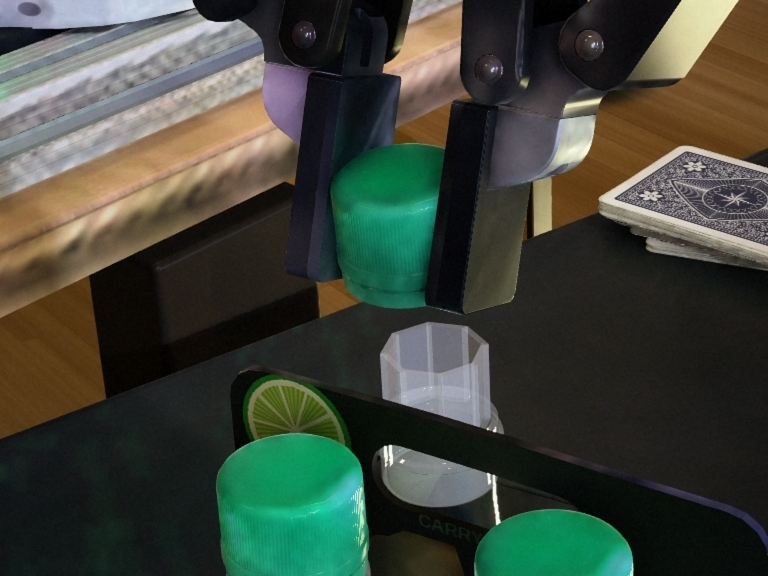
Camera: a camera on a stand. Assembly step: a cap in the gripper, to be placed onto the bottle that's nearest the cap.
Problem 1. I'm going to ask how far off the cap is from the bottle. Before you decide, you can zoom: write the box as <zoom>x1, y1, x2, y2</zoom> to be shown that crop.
<zoom>200, 30, 650, 480</zoom>
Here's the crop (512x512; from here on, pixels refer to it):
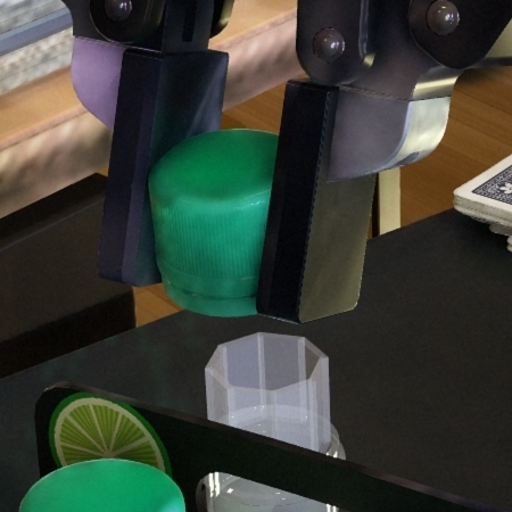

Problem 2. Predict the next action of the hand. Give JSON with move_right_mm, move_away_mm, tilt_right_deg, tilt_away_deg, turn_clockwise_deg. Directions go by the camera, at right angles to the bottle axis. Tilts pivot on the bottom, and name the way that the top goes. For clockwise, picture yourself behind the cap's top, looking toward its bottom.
{"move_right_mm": 3.8, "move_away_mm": 6.6, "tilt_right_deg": 3, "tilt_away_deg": 3, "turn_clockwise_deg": 0}

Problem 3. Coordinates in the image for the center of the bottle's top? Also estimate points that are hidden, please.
[266, 363]

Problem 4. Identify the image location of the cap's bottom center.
[239, 275]

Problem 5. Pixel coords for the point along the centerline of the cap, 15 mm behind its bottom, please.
[230, 195]

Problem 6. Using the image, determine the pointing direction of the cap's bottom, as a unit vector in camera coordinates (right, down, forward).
[0.10, 0.84, 0.53]

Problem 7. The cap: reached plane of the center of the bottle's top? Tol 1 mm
No

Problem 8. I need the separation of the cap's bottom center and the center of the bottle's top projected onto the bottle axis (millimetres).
20.9

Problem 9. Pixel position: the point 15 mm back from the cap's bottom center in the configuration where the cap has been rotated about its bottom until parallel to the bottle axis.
[235, 192]

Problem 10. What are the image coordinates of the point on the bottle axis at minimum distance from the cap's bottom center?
[262, 254]

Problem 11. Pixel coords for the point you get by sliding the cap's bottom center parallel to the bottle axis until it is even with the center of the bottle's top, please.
[245, 384]
